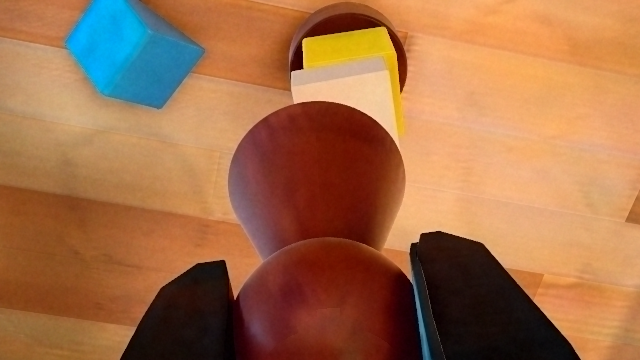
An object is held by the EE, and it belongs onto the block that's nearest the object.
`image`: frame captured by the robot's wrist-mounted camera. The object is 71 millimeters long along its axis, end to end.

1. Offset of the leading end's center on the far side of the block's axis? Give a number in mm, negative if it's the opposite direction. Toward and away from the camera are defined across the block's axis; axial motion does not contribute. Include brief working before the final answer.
Leading end at [316, 182], block at [347, 124]
Gap along the axis ≈ 53.1 mm
Pushed straight on, it lands at [311, 96]
Its miss has a component of 32.1 px to the near side
Scale that way ≈ 3.22 px/mm
Offset = 32.1 / 3.22 = 10.0 mm
Final answer: -10.0
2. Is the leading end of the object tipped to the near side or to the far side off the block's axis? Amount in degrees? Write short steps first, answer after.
If it were straight, the object would be seen about 28° from end-on
It's seen about 27° from end-on
Its back end leans 28 - 27 = 1° to the near side, so its leading end points to the far side
Final answer: 1 degree to the far side
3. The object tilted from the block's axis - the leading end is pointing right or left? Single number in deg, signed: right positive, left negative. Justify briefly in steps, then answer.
Leading end at [316, 182]
50 mm back along its center line: [328, 319]
If it were straight, that would be at [326, 323]
The difference has a component of 3.1 px right
At about 6.11 px/mm, that's 3.1 / 6.11 = 0.5 mm
Its back end leans asin(0.5 / 50) = 1° that way, so its leading end points left
Final answer: -1
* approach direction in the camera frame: [-0.03, -0.46, 0.89]
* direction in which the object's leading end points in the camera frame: [-0.04, -0.44, 0.89]
